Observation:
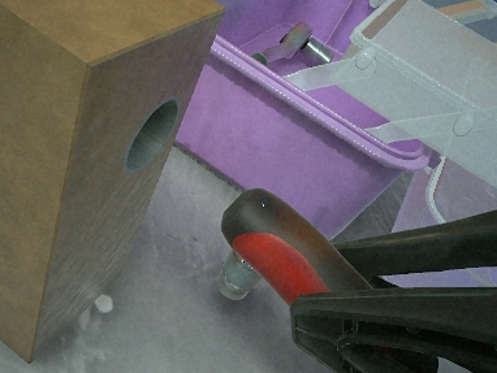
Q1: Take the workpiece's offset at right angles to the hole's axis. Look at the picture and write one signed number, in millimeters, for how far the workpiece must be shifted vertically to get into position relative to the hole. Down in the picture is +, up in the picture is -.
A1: -1.9 mm
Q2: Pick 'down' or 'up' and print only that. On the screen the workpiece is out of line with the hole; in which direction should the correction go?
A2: up
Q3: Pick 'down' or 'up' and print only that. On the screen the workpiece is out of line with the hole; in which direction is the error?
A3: down
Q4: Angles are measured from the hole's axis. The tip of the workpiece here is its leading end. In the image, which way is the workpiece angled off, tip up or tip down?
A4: Tip up
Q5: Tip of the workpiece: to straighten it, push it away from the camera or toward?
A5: Away
